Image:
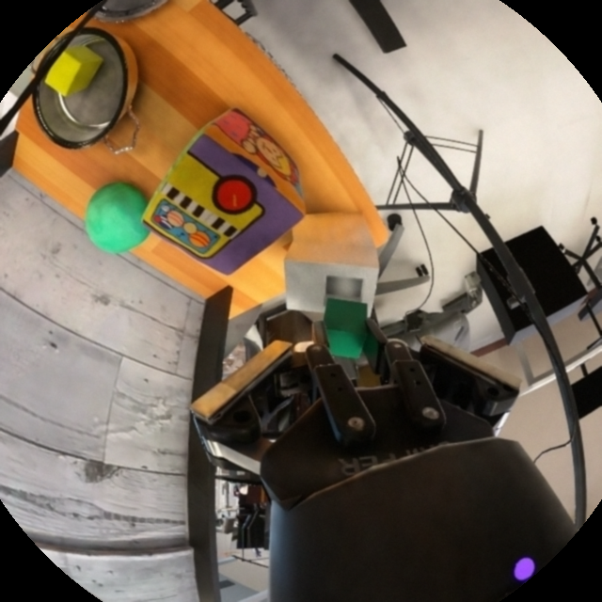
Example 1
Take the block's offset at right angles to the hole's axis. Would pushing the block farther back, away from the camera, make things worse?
Yes
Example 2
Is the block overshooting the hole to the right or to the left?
right
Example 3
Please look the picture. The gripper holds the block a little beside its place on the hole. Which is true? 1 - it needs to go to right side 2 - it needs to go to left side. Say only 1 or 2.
2
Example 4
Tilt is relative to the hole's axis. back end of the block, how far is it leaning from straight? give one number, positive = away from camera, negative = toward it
+7°
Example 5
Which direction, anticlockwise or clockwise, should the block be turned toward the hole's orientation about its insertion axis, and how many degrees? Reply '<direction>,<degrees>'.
anticlockwise,3
